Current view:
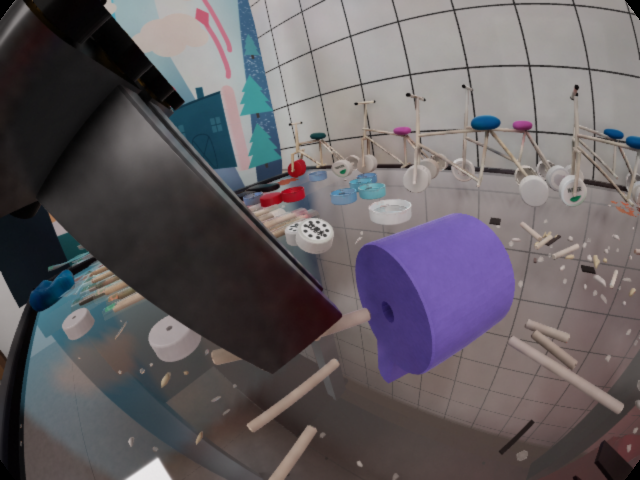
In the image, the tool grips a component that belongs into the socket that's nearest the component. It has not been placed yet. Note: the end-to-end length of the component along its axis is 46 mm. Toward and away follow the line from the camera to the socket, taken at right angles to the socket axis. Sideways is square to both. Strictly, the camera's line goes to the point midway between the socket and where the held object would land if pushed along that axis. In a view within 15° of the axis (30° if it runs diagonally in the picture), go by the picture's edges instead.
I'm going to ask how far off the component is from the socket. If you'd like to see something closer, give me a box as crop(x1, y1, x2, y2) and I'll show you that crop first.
crop(310, 260, 410, 360)
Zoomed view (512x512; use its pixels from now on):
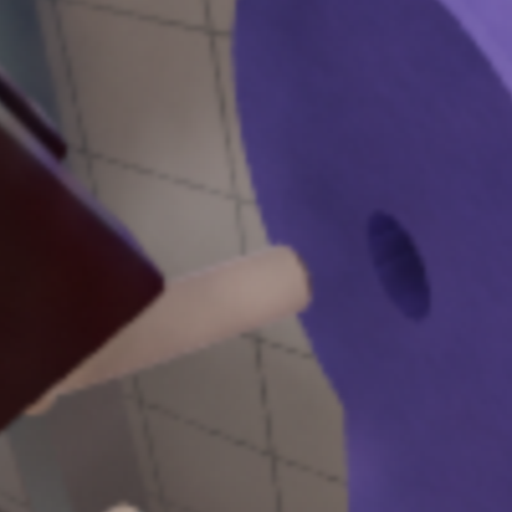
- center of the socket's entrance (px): x=397, y=265
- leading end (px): x=298, y=275
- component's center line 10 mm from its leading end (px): x=140, y=329
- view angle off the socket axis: 67.3 degrees
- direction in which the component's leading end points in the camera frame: [0.93, -0.21, 0.29]
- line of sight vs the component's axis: 67.8 degrees
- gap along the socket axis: 5.1 mm
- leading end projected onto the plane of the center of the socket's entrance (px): x=374, y=242
